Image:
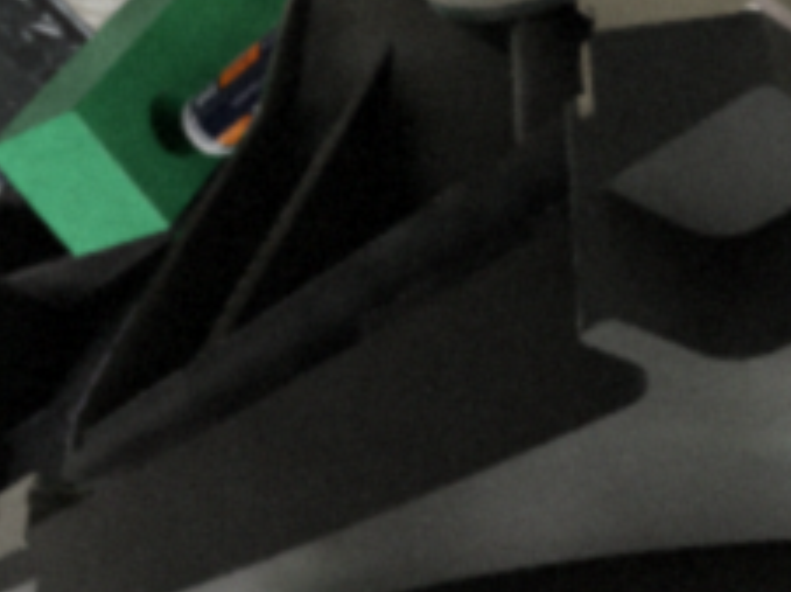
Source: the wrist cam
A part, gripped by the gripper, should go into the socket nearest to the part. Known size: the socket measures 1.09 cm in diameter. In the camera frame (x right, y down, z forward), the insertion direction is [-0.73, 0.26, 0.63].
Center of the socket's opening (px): (178, 122)
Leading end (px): (209, 125)
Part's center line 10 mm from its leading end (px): (244, 97)
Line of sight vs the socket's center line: 41°
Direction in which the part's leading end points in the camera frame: [-0.61, 0.43, 0.66]
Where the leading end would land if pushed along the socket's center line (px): (199, 129)
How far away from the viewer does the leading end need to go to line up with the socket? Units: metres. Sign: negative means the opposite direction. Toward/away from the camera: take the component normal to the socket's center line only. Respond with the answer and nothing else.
-0.0034
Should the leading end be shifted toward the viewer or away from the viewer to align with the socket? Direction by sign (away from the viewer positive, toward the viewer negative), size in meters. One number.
-0.0034
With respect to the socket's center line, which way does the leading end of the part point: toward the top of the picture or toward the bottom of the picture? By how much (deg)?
Down, 12°
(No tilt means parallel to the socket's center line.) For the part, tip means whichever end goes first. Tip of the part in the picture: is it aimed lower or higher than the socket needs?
lower
